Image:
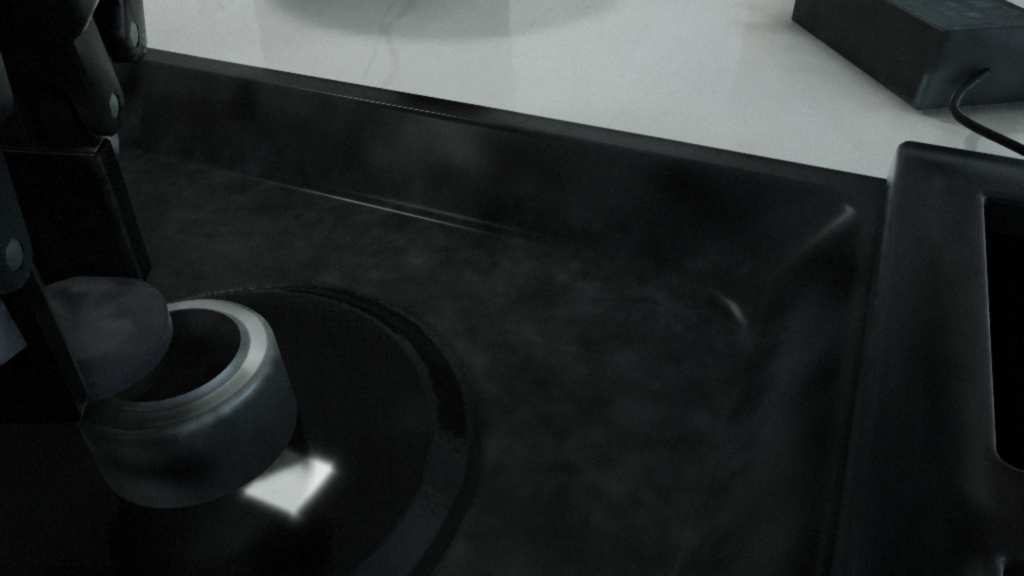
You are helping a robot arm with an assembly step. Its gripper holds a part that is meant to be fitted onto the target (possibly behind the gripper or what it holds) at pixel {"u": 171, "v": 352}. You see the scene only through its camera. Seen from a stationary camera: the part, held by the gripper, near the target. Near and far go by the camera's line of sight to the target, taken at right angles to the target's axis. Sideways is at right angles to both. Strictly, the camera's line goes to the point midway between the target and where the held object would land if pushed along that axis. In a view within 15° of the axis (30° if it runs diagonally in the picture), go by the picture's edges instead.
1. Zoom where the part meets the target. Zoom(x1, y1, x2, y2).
zoom(0, 170, 400, 570)
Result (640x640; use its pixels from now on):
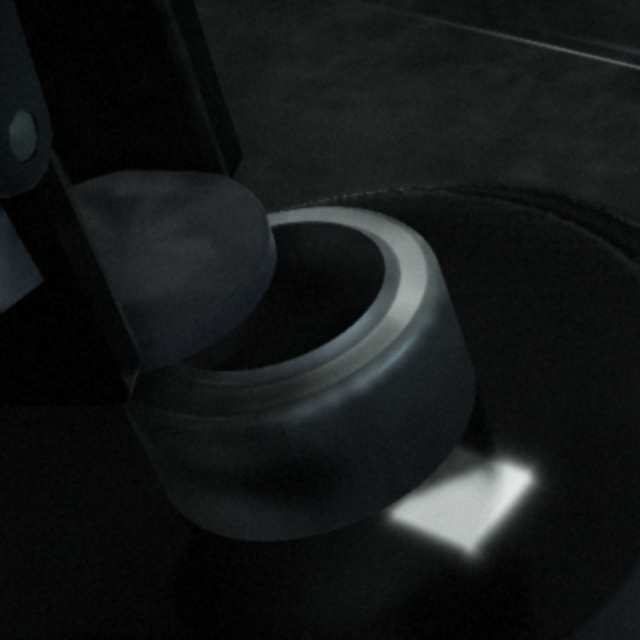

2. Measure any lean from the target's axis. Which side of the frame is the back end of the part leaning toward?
Right

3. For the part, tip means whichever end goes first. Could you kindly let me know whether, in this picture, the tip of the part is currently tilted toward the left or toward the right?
The tip is tilted toward the left.

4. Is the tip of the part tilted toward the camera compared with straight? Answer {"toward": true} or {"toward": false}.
{"toward": false}

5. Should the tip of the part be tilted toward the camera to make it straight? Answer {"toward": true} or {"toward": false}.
{"toward": true}

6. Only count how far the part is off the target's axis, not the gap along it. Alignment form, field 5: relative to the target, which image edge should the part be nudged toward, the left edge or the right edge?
Right edge

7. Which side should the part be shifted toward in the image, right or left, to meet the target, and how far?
Right, 14 mm

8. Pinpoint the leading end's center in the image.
(140, 279)

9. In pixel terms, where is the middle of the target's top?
(273, 292)

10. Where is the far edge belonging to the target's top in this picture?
(242, 230)

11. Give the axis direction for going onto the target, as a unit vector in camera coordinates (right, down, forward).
[0.01, 0.78, 0.62]

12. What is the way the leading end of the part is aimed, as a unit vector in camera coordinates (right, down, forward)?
[-0.09, 0.73, 0.68]

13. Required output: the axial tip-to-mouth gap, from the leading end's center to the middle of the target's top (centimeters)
0.5

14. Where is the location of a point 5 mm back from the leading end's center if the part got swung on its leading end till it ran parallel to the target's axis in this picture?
(127, 252)

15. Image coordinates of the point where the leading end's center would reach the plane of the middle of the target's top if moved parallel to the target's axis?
(153, 306)

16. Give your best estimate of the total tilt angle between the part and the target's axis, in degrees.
7
